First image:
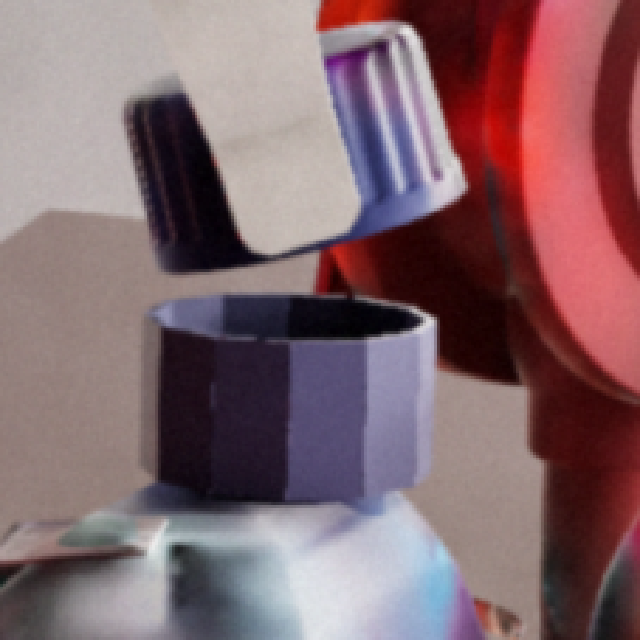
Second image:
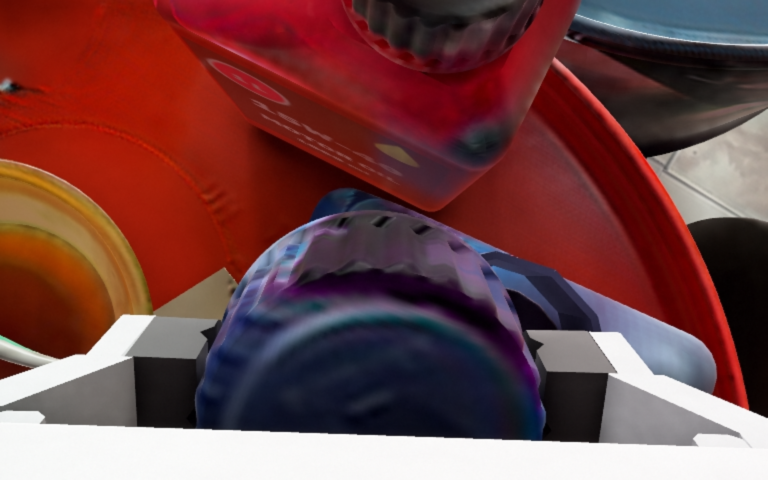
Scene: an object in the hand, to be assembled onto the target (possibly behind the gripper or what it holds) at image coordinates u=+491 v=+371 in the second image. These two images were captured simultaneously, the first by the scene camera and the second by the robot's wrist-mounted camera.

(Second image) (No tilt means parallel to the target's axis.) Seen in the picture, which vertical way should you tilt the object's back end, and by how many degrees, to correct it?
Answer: Up, 16°

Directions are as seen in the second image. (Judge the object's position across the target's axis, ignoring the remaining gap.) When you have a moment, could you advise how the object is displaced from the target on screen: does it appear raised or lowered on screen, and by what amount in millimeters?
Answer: Raised, 4 mm

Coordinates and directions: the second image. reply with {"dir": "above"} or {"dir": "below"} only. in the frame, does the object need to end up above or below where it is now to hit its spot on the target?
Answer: {"dir": "below"}

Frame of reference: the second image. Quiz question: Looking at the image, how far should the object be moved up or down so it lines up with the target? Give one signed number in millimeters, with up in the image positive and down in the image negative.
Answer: -4 mm

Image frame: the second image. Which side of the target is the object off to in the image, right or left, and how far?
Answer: Left, 21 mm

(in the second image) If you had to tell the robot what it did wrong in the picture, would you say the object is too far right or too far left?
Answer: I'd say it's too far left.
